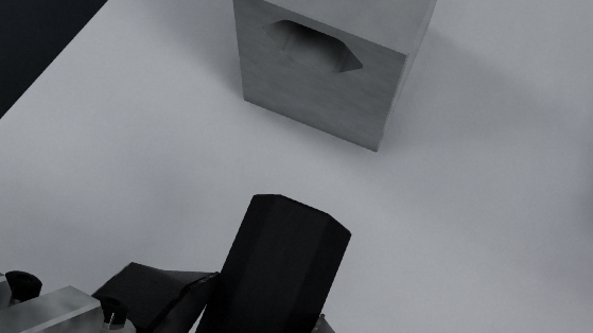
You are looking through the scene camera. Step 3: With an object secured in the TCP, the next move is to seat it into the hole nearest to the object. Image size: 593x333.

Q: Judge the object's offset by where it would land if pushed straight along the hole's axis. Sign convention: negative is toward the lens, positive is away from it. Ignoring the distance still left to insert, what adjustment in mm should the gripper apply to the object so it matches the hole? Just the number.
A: 1.7

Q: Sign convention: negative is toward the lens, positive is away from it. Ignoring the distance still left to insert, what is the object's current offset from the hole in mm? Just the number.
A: -1.7

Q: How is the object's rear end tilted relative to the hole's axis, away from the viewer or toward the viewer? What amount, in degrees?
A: 1 deg away
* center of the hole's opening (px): (312, 47)
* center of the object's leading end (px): (303, 212)
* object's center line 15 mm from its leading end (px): (276, 278)
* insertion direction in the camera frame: [0.38, -0.89, 0.24]
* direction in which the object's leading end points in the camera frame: [0.38, -0.90, 0.23]
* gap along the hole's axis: 34.9 mm
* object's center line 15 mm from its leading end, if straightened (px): (276, 278)
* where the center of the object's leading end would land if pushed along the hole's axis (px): (364, 66)
